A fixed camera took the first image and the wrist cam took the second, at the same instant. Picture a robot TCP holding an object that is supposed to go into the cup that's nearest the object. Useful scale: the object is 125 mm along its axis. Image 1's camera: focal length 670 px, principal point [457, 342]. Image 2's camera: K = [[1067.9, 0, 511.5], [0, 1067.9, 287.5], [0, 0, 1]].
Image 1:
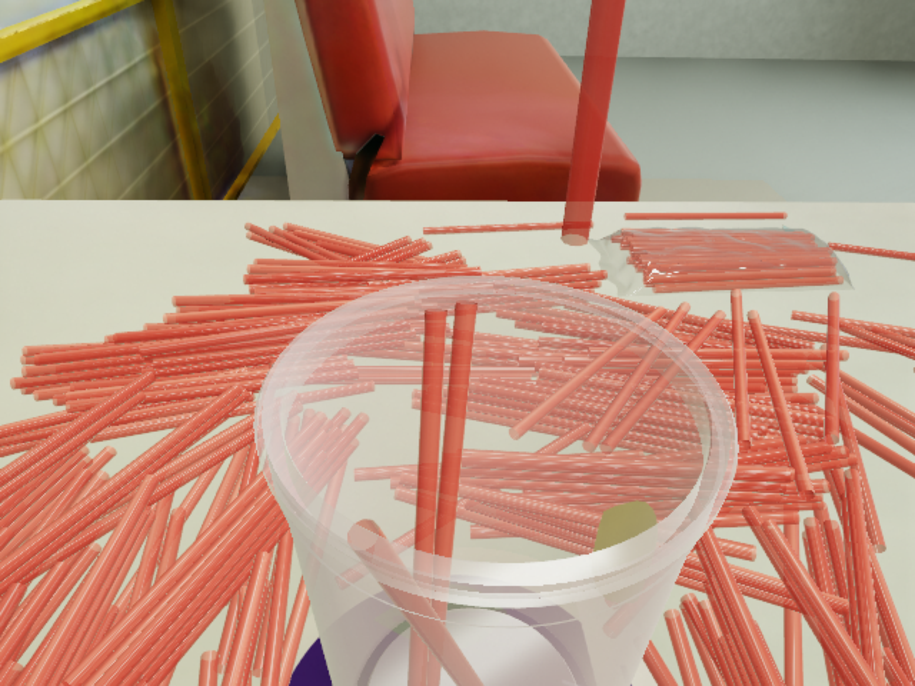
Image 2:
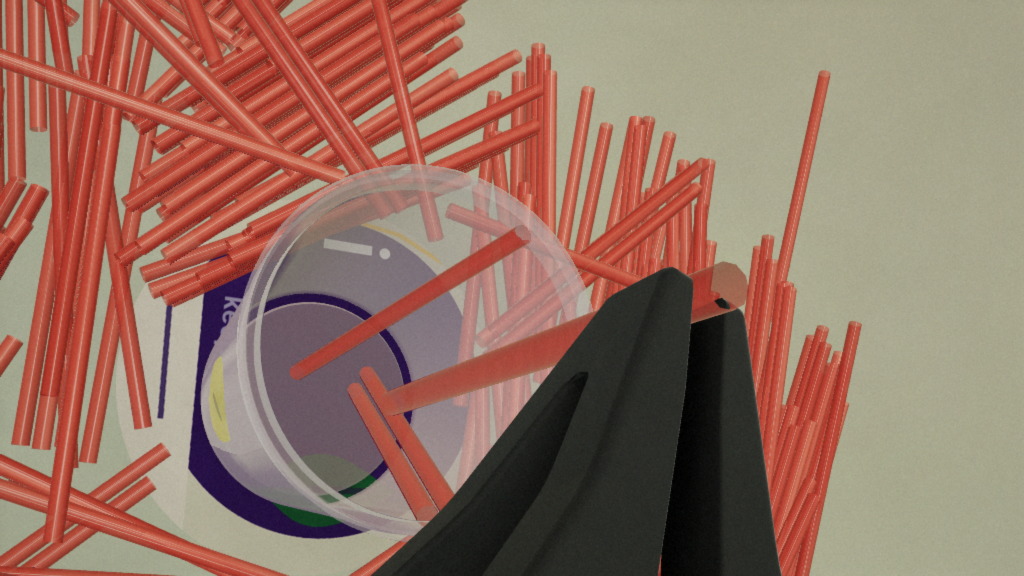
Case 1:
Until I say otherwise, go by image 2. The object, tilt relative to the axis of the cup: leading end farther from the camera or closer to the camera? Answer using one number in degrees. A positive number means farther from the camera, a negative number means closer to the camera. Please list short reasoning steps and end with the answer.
Leading end at [391, 403]
50 mm back along its center line: [477, 373]
If it were straight, that would be at [479, 376]
The difference has a component of 0.7 px closer to the camera
At about 5.32 px/mm, that's 0.7 / 5.32 = 0.1 mm
Its rear end leans asin(0.1 / 50) = 0° that way
So: 0

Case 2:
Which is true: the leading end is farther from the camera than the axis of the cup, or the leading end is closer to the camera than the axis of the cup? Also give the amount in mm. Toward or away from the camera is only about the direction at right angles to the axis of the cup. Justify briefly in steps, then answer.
Image 2: leading end at [391, 403], cup at [433, 347]
Image 1: leading end at [574, 240], cup at [494, 387]
Let g be the gap along the axis, d the offset away from image 2's camera, and s the offset downward in image 2
s ≈ 8.7 mm
In image 2 it looks -12.8 mm out along the axis: 0.36 g + 0.93 d - 0.04 s = -12.8
In image 1 it looks 30.9 mm out along the axis: 0.78 g - 0.34 d + 0.52 s = 30.9
Solving: g = 23.9 mm, d = -22.7 mm
So: 22.7 mm closer

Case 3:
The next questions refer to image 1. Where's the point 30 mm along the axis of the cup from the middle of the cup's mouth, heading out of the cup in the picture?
[503, 253]

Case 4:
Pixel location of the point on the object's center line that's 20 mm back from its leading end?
[588, 142]

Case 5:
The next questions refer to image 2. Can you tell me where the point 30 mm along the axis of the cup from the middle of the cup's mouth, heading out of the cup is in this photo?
[479, 327]

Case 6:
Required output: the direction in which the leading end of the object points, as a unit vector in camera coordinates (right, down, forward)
[-0.40, 0.20, 0.90]

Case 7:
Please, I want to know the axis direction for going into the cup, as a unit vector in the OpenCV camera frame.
[-0.40, 0.19, 0.90]

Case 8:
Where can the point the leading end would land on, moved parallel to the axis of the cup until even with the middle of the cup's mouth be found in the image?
[361, 412]

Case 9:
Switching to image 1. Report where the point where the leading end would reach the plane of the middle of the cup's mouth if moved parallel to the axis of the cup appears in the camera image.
[561, 337]
